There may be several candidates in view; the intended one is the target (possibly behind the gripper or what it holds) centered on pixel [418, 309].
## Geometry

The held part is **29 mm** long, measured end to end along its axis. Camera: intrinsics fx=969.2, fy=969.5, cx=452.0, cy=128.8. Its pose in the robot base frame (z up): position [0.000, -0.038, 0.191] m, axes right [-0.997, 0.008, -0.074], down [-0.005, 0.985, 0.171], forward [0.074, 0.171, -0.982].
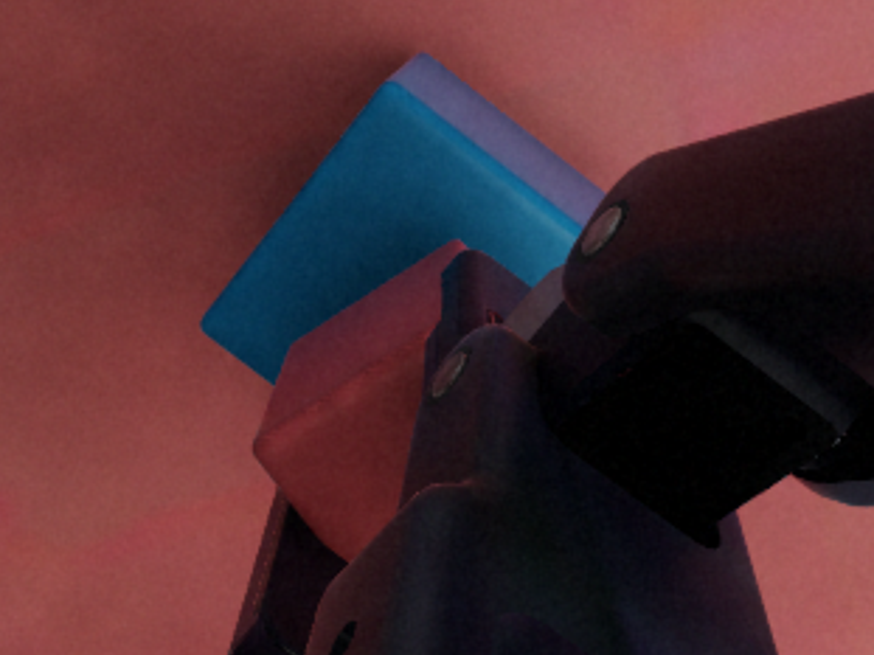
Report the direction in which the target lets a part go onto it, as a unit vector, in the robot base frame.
[0.00, 0.00, -1.00]
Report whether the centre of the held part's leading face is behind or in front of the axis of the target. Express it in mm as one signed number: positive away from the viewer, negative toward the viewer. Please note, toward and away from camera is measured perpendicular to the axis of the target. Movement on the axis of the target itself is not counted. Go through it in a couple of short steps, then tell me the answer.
Leading end at (430, 370), target at (418, 309)
Gap along the axis ≈ 9.6 mm
Pushed straight on, it lands at (436, 343)
Its miss has a component of 28.5 px away from the viewer
Scale that way ≈ 6.28 px/mm
Offset = 28.5 / 6.28 = 4.5 mm
So: 4.5
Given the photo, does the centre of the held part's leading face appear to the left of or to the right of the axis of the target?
Right
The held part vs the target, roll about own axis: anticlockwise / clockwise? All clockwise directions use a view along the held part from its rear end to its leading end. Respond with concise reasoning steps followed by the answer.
Across its leading end, its midline runs from (345, 423) to (516, 315)
Matched to the target, that would run from (368, 445) to (494, 292)
So it's rolled about 18° clockwise
So: Clockwise
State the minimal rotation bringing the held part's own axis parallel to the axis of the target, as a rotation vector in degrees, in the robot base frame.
[1, 5, 0]
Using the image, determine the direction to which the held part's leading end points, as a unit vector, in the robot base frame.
[0.08, -0.02, -1.00]
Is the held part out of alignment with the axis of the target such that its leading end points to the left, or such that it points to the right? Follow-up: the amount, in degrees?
Left, 5°
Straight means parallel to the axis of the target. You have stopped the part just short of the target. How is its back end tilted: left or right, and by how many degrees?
Right, 5°
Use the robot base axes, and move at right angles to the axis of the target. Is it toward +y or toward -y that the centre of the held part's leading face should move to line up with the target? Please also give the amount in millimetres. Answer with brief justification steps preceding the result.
Move to the right ≈ -4.0 mm, along [-0.97, 0.26, 0.00]
Move away from the viewer ≈ -4.5 mm, along [0.26, 0.97, 0.00]
y: -4.0 × 0.26 + -4.5 × 0.97 = -5.4 mm
So: -y, 5.4 mm
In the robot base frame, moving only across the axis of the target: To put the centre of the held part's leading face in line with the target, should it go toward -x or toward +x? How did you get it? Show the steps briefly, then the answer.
Move to the right ≈ -4.0 mm, along [-0.97, 0.26, 0.00]
Move away from the viewer ≈ -4.5 mm, along [0.26, 0.97, 0.00]
x: -4.0 × -0.97 + -4.5 × 0.26 = 2.7 mm
So: +x
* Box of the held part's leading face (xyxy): [286, 232, 572, 500]
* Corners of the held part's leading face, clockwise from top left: (286, 344), (458, 232), (572, 395), (403, 500)
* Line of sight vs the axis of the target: 21°
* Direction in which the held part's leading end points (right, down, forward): [-0.01, -0.19, 0.98]
